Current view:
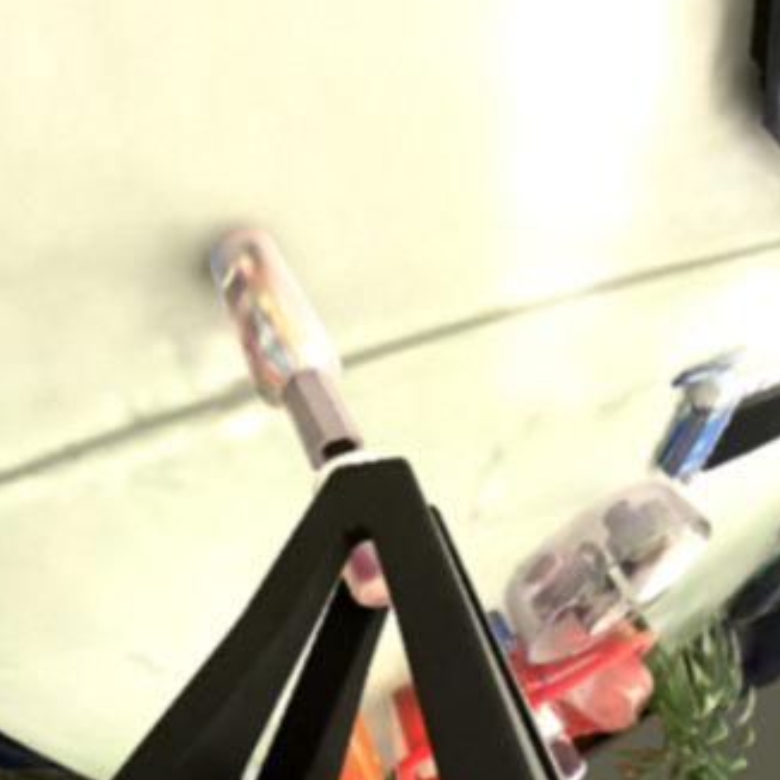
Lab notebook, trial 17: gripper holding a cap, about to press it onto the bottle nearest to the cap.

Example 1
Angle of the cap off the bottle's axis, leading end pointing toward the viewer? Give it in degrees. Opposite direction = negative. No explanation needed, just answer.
1
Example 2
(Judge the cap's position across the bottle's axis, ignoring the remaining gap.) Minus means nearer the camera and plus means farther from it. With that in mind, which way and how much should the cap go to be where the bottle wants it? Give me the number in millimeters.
+3 mm
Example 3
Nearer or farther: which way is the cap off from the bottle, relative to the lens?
Nearer
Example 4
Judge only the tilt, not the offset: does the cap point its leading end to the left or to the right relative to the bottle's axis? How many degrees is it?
right, 2°
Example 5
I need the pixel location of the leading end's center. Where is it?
(349, 477)
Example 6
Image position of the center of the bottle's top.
(337, 454)
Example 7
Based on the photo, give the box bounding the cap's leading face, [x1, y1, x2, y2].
[309, 447, 387, 505]
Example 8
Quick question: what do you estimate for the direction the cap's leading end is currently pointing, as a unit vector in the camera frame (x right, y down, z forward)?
[-0.39, -0.66, 0.64]
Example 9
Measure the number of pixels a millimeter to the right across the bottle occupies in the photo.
4.6
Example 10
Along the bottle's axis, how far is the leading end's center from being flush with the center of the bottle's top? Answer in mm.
10 mm
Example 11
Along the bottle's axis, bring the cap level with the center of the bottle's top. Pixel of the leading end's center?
(333, 446)
